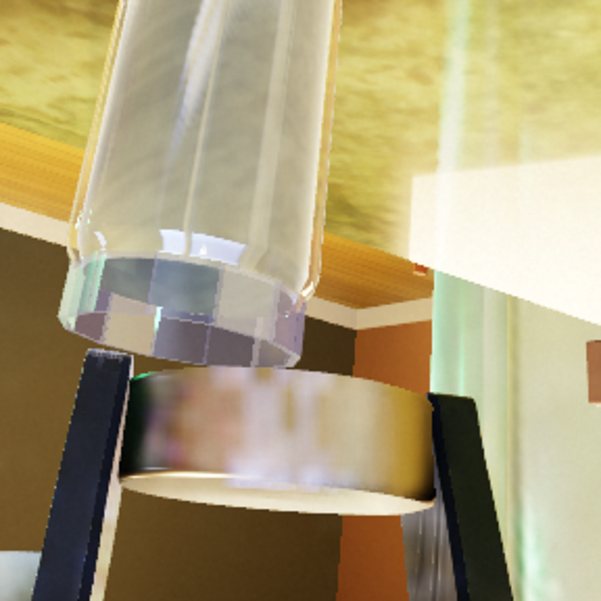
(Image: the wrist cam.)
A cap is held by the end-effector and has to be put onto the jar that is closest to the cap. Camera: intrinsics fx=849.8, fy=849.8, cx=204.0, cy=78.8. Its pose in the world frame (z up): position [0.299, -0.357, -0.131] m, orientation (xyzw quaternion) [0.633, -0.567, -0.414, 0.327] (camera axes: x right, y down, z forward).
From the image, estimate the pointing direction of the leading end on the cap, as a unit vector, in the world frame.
[-0.07, 0.08, -0.99]
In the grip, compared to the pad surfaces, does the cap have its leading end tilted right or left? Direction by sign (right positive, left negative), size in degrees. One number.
-1.8
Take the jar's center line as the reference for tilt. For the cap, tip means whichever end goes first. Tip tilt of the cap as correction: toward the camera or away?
As correction, the tip should be tilted 3.9° toward the camera.
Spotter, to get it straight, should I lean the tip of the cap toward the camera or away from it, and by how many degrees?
Toward the camera, 3.9°
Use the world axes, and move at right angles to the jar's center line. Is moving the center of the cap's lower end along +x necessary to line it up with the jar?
No
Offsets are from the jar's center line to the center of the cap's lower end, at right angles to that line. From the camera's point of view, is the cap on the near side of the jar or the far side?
The near side.
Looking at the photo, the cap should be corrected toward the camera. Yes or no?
No
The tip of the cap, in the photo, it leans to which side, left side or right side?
left
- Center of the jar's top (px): (178, 343)
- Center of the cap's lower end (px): (275, 401)
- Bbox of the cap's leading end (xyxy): [121, 366, 433, 428]
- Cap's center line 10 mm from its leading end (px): (272, 476)
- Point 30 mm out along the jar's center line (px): (143, 556)
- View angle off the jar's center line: 81.0°
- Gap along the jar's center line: 0.0071 m
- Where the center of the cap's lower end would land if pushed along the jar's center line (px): (280, 351)
